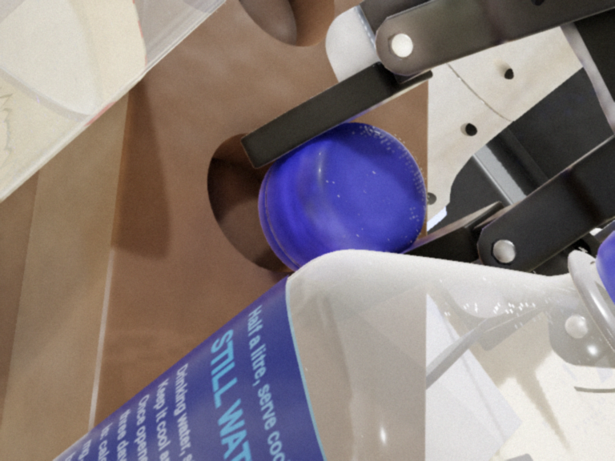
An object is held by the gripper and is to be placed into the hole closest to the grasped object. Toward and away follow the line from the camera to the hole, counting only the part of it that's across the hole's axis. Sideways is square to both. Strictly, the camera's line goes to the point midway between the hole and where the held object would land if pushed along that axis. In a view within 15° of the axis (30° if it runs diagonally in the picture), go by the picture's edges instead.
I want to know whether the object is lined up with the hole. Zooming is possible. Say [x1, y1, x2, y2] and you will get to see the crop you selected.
[110, 0, 470, 360]
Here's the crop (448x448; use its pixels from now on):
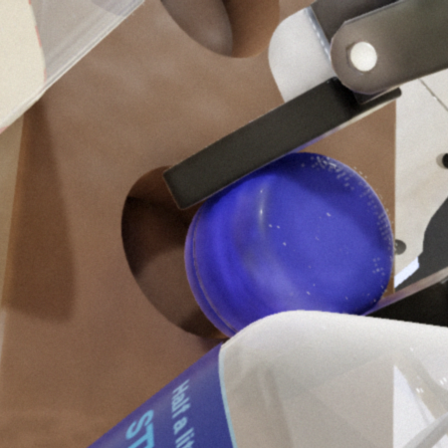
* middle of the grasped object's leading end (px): (254, 270)
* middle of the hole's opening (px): (196, 252)
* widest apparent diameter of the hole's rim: 187 px
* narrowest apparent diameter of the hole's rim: 130 px
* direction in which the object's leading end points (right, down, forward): [-0.53, 0.26, 0.81]
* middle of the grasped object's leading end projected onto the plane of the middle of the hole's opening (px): (223, 287)
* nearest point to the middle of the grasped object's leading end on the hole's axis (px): (227, 234)
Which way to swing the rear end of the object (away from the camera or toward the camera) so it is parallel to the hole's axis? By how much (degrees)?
away, 10°
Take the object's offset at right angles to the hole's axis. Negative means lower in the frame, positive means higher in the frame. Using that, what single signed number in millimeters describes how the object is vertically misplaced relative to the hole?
-7.5 mm
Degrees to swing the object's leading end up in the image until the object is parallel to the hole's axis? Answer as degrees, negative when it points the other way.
-1
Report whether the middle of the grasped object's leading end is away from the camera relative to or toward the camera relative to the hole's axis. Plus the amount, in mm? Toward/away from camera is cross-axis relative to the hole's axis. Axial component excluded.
away, 1.5 mm
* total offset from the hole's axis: 7.7 mm
